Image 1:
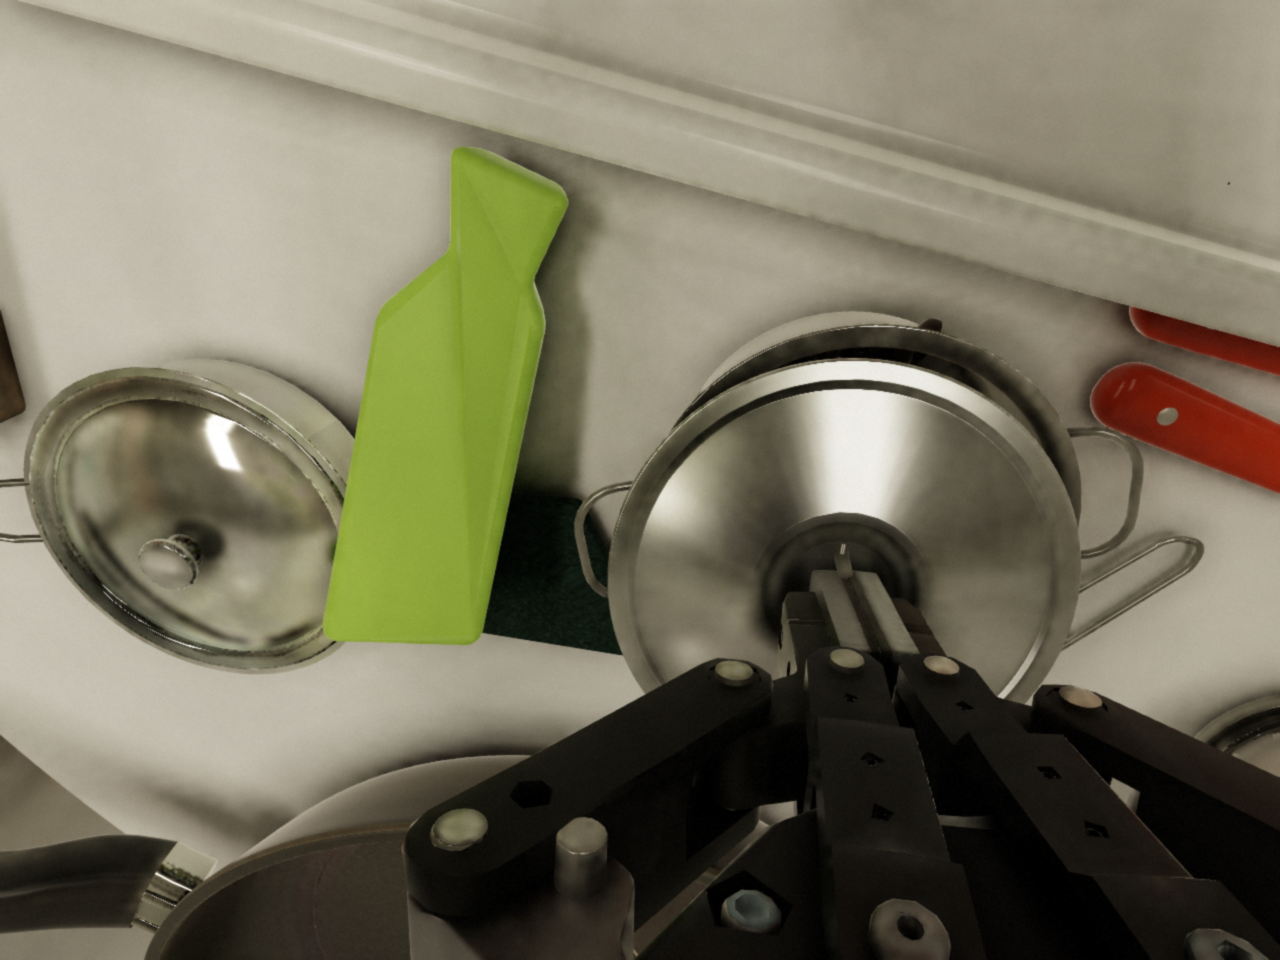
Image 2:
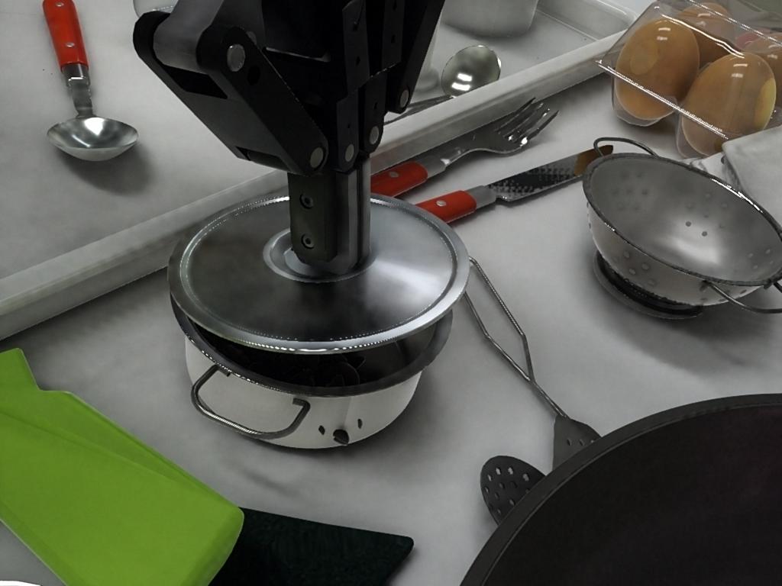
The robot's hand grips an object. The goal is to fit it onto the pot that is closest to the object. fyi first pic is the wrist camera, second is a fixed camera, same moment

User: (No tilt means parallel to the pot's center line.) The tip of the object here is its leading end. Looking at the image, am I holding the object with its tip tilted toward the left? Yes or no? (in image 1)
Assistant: Yes
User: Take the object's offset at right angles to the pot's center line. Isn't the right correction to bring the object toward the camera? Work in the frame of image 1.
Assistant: Yes
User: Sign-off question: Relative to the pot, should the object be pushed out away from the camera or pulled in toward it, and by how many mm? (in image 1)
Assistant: In toward the camera, 1.5 mm
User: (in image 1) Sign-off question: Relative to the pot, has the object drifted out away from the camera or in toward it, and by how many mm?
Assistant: Out away from the camera, 1.5 mm
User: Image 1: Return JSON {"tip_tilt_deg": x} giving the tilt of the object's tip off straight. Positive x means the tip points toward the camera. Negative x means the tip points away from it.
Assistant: {"tip_tilt_deg": -10}
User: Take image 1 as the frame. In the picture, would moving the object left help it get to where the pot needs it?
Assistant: No
